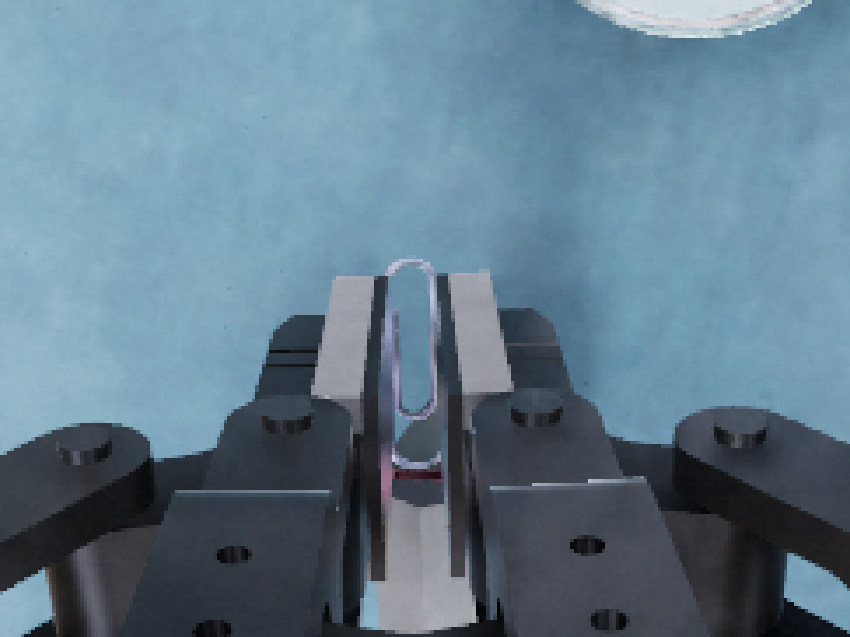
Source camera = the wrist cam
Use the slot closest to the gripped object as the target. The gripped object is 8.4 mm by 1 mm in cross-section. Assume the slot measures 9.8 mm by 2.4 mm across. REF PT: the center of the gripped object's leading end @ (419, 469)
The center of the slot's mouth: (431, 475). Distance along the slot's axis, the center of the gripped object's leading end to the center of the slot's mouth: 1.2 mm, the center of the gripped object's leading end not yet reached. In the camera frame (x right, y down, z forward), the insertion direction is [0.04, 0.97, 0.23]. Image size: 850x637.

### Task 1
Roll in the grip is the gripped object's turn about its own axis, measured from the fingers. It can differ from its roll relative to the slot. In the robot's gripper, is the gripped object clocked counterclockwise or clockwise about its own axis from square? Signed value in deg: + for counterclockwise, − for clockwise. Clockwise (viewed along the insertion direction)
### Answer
14
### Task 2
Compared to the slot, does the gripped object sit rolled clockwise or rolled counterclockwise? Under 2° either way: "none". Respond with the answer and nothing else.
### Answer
Counterclockwise
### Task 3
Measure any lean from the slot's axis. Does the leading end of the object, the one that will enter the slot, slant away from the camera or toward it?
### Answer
toward
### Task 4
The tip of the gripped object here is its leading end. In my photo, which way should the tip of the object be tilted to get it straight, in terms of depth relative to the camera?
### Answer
Away from the camera
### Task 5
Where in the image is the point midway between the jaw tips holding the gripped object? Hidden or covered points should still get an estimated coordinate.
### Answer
(414, 369)
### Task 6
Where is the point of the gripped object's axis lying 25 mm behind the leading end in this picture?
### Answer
(412, 285)
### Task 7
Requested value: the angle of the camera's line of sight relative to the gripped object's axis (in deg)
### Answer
69°
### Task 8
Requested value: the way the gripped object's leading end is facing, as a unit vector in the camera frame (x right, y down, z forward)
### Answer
[0.03, 1.00, 0.09]
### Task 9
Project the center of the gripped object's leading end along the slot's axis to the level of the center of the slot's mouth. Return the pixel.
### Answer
(419, 477)
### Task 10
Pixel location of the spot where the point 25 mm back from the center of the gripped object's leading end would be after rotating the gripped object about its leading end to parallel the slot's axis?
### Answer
(410, 293)
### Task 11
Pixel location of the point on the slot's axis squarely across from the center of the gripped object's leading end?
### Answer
(431, 468)
